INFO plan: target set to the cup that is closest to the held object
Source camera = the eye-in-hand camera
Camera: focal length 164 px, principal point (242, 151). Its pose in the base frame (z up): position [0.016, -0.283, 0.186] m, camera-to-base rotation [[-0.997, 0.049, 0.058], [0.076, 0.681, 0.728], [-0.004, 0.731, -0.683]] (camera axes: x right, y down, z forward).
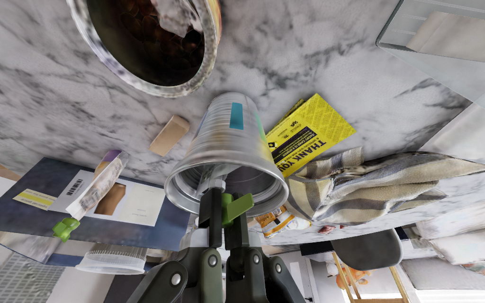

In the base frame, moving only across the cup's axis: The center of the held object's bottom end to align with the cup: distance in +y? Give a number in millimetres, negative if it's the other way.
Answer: +6.5
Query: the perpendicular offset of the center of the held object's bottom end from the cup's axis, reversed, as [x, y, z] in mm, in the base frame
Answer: [-3.6, 6.5, 0.0]
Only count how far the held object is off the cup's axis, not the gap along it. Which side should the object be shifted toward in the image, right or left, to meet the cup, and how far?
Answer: Right, 4.8 mm
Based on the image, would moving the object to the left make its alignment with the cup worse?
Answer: Yes
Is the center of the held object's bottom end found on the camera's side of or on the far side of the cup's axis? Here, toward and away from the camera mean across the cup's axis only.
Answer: Camera's side
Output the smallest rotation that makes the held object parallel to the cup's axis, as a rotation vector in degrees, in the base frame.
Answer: [4, 10, 0]
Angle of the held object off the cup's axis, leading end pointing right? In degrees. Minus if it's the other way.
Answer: -10.4
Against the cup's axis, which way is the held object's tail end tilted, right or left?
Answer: Right
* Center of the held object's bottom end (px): (221, 196)
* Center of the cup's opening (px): (227, 198)
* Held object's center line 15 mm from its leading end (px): (223, 215)
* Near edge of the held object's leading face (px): (221, 191)
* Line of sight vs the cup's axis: 63.0°
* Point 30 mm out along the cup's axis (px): (224, 237)
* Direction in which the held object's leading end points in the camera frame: [-0.17, -0.76, 0.63]
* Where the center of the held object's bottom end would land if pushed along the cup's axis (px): (221, 194)
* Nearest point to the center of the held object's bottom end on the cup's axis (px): (227, 200)
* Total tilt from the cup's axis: 10.6°
